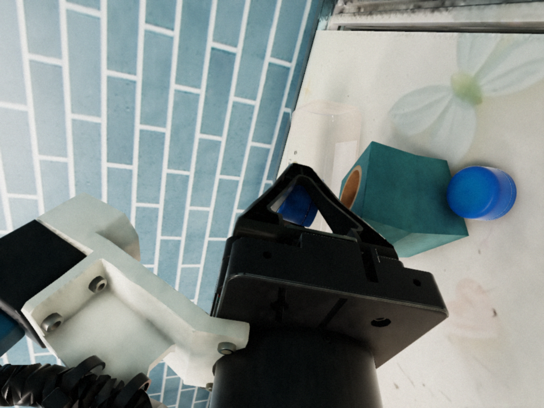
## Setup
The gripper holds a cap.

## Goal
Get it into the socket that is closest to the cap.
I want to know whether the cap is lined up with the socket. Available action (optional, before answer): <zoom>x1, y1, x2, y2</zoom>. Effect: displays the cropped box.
<zoom>210, 130, 400, 320</zoom>
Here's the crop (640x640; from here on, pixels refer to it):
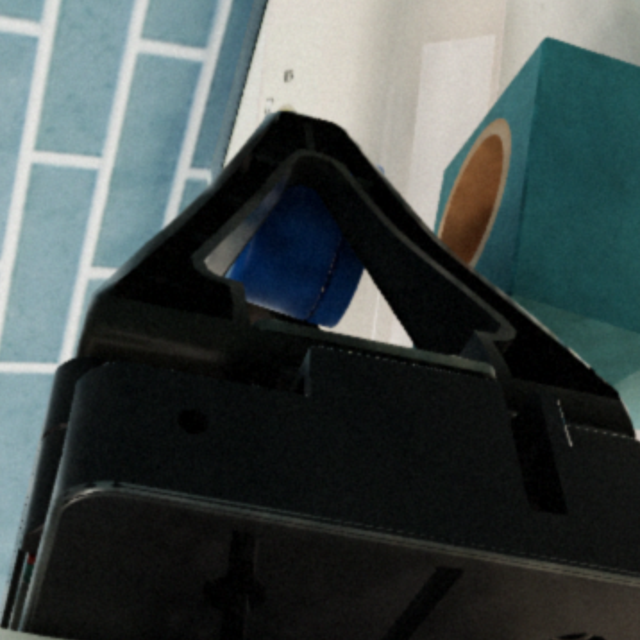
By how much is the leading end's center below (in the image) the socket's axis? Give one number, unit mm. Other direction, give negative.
12.9
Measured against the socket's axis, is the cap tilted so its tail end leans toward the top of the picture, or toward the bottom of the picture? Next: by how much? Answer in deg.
0°
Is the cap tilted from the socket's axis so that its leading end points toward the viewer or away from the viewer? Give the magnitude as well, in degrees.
0°
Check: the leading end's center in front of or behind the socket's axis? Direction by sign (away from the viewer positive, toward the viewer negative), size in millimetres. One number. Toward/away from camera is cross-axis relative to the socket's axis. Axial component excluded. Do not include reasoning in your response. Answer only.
-21.7
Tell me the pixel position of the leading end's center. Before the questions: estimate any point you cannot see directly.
(355, 247)
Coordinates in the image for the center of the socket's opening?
(468, 210)
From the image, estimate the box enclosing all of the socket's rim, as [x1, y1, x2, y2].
[437, 134, 503, 286]
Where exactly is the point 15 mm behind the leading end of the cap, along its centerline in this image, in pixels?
(275, 222)
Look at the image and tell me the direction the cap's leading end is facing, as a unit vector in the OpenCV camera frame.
[0.96, 0.29, 0.03]
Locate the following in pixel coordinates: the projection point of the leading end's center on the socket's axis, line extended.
(359, 176)
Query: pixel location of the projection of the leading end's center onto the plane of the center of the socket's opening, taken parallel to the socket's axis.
(477, 285)
